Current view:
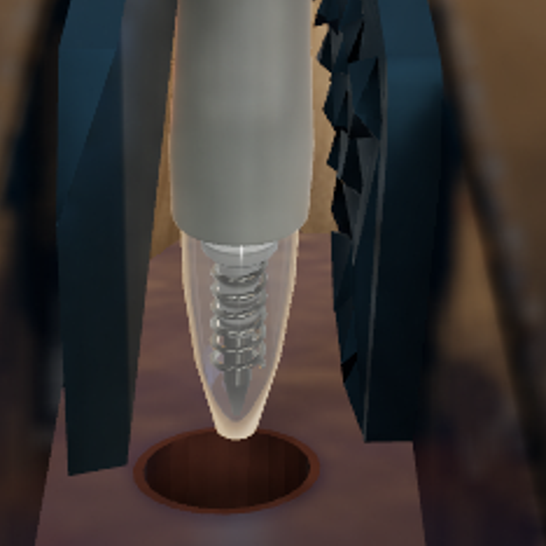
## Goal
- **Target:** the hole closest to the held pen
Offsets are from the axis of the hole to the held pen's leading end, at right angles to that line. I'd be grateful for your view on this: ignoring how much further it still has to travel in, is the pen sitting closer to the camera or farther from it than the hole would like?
farther
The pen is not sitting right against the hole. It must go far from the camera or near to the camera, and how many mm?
Near to the camera, by 2.1 mm.
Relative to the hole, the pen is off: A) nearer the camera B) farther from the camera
B
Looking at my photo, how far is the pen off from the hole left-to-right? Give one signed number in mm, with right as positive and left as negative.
+0.7 mm
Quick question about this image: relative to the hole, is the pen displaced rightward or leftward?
It's displaced rightward.
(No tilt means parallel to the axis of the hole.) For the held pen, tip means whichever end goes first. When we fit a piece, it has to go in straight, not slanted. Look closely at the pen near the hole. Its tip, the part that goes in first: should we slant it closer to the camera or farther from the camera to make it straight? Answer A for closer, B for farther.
A
